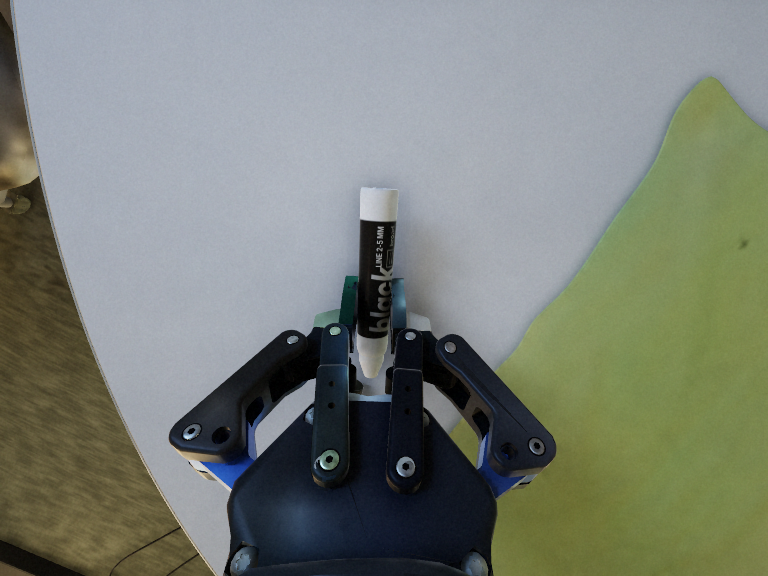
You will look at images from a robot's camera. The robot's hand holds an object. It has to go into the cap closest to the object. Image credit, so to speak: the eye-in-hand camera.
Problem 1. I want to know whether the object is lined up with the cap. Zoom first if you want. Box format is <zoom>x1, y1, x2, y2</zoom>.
<zoom>290, 300, 440, 450</zoom>
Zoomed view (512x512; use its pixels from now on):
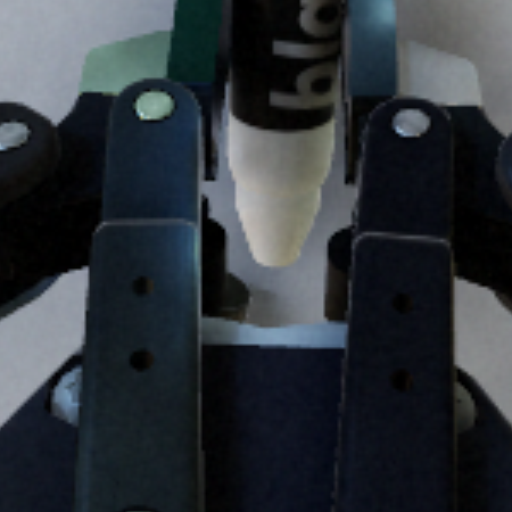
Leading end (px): (275, 254)
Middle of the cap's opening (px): (209, 285)
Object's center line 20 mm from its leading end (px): (279, 152)
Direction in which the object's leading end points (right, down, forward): [-0.05, 0.95, 0.31]
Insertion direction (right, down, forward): [-0.30, 0.94, 0.19]
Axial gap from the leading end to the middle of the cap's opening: 12.5 mm
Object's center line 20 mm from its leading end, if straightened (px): (308, 151)
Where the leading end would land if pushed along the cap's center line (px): (254, 316)

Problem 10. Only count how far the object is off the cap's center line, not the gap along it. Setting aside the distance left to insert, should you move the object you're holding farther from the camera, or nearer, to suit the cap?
Farther

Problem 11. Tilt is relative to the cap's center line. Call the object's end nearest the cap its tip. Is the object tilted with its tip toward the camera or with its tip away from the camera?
It's tilted 8° with its tip away from the camera.

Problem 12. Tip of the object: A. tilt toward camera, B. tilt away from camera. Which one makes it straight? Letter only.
A
